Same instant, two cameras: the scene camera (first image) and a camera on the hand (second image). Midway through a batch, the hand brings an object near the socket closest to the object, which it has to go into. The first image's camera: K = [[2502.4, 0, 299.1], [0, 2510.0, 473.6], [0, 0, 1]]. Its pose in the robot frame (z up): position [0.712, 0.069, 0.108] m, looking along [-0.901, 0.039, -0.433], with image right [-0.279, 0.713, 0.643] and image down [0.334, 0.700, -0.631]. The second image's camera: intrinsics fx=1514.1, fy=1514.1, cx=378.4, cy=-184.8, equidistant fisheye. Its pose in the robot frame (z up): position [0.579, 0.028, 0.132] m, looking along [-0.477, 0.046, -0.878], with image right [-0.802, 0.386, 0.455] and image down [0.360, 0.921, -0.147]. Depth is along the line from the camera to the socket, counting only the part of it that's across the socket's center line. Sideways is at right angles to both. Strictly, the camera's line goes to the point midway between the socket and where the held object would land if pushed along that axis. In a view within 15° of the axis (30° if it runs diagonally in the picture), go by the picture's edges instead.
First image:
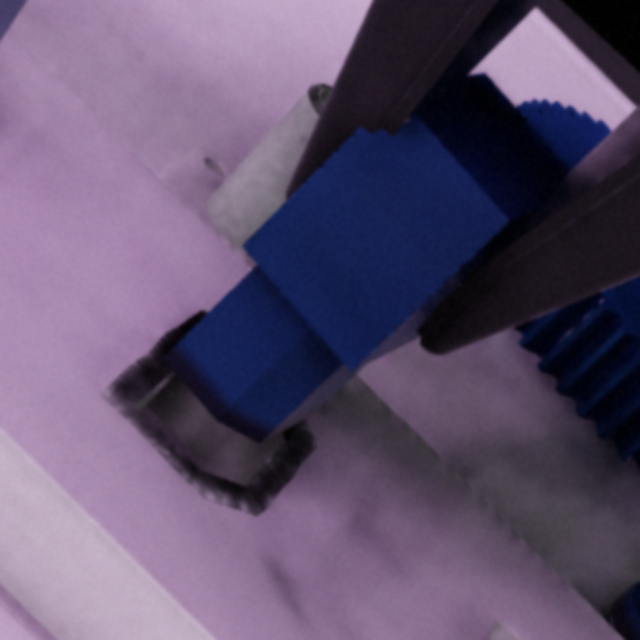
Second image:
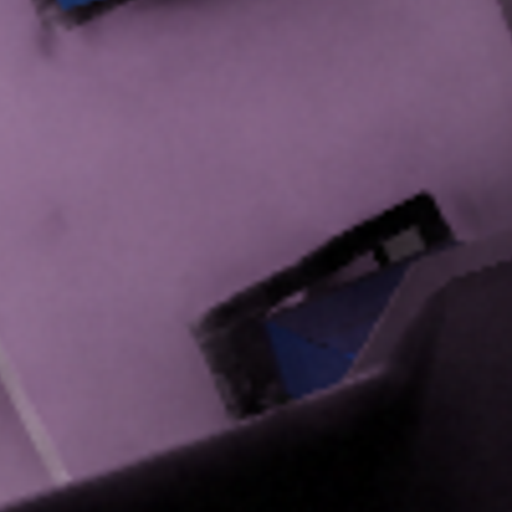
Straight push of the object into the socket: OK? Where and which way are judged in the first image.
Yes. It's lined up and straight, so push it straight in.
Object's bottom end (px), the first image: x=247, y=384
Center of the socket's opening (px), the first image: x=223, y=414
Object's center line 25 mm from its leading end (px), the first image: x=480, y=158
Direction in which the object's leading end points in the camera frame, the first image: [-0.67, 0.62, 0.40]
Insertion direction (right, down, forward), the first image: [-0.64, 0.63, 0.43]
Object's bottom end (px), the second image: x=370, y=331
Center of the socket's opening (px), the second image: x=349, y=331
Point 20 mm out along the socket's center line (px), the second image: x=480, y=375
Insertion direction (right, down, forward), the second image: [-0.46, 0.15, 0.88]
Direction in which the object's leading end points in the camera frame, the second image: [-0.49, 0.14, 0.86]
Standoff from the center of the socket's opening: 0.0030 m
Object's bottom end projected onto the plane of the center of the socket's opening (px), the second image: x=353, y=325
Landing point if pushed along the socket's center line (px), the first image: x=222, y=409
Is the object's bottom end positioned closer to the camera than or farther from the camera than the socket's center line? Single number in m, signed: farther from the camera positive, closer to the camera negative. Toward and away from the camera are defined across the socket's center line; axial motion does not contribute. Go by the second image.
0.0001
